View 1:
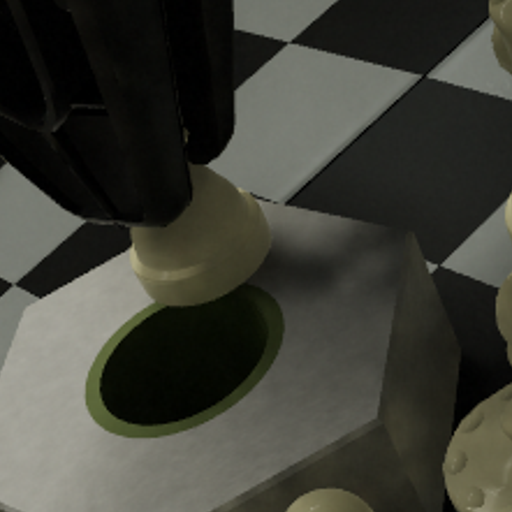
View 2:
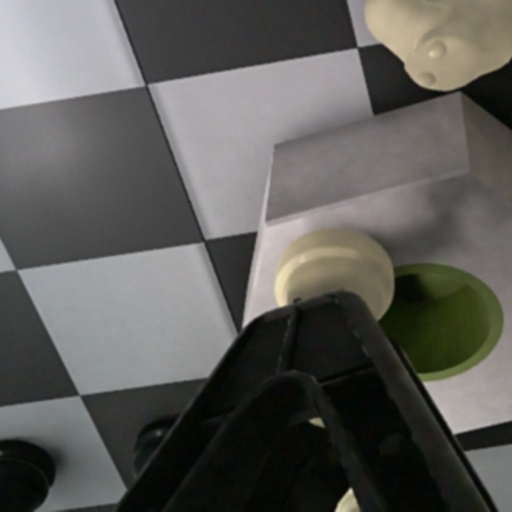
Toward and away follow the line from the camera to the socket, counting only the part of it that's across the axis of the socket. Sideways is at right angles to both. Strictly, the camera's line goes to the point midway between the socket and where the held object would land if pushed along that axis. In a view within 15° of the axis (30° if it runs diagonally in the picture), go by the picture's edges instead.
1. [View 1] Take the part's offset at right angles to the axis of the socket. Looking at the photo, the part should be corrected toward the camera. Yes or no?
Yes
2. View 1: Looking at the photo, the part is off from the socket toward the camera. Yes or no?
No
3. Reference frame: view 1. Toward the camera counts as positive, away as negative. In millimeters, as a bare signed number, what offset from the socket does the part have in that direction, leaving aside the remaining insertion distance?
-13.1
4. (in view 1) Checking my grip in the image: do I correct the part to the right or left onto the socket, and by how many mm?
Left, 7.3 mm
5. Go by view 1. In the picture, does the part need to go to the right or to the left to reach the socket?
It needs to go to the left.
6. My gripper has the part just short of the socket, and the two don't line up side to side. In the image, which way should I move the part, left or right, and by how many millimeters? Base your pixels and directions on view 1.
Left, 7.3 mm
